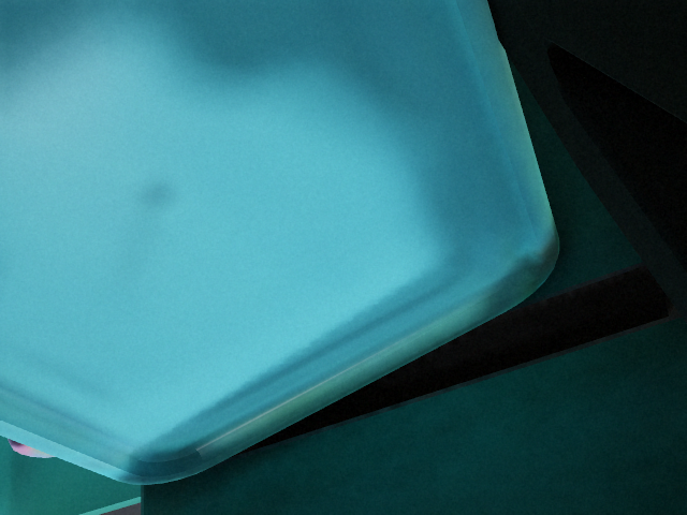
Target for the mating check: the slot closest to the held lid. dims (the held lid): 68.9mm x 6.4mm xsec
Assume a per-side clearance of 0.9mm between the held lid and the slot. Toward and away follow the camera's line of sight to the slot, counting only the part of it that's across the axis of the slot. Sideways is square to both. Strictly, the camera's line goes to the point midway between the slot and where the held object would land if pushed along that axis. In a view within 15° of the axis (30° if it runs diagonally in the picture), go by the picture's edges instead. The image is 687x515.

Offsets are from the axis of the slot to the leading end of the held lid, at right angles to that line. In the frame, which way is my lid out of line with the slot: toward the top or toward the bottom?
bottom
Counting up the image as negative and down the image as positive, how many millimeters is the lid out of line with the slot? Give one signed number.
+8 mm
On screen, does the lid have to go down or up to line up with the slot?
Up
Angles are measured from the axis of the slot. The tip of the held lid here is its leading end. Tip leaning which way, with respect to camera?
Away from the camera.
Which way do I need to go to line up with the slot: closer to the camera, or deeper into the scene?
Closer to the camera.
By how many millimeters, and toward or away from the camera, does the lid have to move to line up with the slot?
6 mm toward the camera.
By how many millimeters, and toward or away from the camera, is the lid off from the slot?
6 mm away from the camera.
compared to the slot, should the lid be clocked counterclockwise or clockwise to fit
clockwise
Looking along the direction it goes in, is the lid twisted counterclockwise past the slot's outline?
Yes.
